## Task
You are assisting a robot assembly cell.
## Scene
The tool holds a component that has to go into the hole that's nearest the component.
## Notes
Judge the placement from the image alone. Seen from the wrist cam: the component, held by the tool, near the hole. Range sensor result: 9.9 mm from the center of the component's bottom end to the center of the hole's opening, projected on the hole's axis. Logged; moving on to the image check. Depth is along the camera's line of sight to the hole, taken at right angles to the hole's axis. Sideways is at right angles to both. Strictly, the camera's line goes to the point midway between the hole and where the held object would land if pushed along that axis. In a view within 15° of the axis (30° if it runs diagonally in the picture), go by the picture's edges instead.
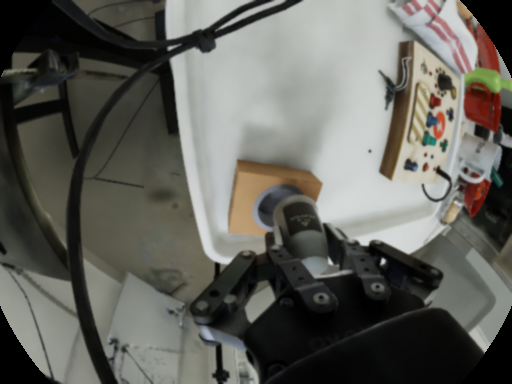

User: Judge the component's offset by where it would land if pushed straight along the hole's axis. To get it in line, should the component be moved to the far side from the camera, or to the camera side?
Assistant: To the camera side, 6.8 mm.
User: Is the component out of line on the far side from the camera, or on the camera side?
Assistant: On the far side from the camera, 6.8 mm.
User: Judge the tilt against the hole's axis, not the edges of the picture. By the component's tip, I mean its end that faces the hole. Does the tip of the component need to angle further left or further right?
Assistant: Further left
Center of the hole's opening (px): [280, 209]
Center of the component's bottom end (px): [295, 214]
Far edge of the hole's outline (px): [288, 224]
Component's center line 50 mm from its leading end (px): [305, 249]
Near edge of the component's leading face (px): [287, 196]
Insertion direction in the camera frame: [-0.14, -0.46, 0.88]
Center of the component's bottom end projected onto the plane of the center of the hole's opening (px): [292, 209]
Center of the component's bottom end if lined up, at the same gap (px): [282, 215]
